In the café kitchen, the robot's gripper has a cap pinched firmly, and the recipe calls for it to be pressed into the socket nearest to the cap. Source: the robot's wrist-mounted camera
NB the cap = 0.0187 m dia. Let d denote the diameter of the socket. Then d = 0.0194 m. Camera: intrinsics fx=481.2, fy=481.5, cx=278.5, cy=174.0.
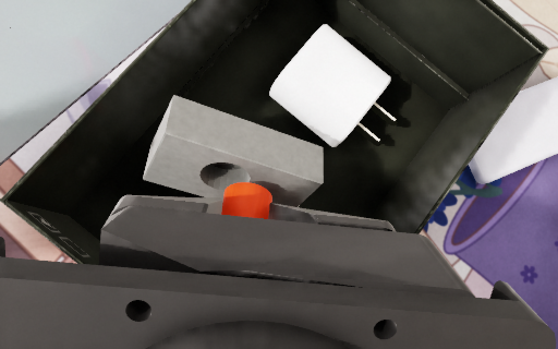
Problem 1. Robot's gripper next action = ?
Swing the cap's rear end 3° right, pivoting on its leading end. Shift the cap 9.6 mm left and 2.7 mm towards the camera. Then slide it straight in.
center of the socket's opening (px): (224, 177)
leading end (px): (248, 196)
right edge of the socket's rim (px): (250, 180)
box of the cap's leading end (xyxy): [224, 182, 272, 208]
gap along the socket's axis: 5.7 mm
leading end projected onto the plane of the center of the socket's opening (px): (249, 183)
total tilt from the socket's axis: 3°
